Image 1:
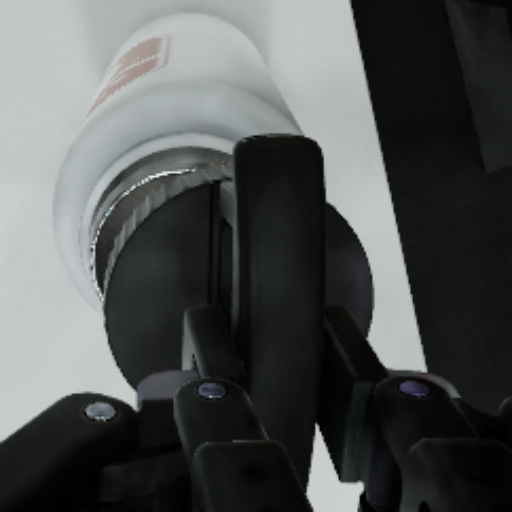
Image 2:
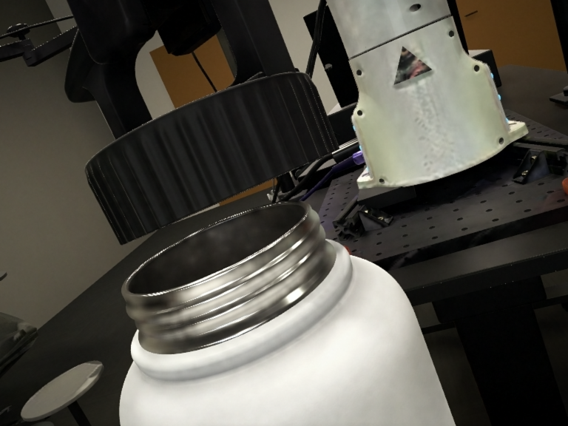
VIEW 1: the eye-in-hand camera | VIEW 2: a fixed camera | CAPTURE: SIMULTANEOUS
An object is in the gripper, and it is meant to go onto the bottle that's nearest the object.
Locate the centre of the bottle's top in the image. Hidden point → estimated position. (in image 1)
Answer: (188, 264)
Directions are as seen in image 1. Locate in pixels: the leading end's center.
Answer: (226, 286)
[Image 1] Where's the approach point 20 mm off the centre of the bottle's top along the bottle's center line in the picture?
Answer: (188, 294)
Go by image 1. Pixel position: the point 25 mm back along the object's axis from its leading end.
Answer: (242, 316)
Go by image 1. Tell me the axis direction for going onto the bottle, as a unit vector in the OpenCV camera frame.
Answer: [0.06, -0.46, 0.88]
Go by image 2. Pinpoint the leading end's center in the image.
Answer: (232, 196)
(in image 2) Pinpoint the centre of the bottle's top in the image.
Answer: (216, 241)
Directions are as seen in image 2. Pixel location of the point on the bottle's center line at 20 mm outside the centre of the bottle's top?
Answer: (186, 177)
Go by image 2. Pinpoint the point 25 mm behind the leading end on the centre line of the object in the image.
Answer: (197, 117)
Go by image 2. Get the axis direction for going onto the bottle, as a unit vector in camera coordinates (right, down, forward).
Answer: [0.37, 0.90, 0.23]
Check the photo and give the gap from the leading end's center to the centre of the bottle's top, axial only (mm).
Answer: 9.2
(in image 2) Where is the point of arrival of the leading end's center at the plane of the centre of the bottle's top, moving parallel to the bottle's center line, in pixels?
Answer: (245, 224)
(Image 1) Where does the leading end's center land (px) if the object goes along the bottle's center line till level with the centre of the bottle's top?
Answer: (225, 273)
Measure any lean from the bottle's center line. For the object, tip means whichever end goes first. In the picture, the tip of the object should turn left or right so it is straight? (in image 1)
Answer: right
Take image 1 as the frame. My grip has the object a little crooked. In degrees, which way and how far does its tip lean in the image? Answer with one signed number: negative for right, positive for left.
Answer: 6°
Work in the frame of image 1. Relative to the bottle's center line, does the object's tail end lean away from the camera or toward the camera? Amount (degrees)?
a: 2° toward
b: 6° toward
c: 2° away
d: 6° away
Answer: b
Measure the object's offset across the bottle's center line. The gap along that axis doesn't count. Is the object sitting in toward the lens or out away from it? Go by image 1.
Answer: out
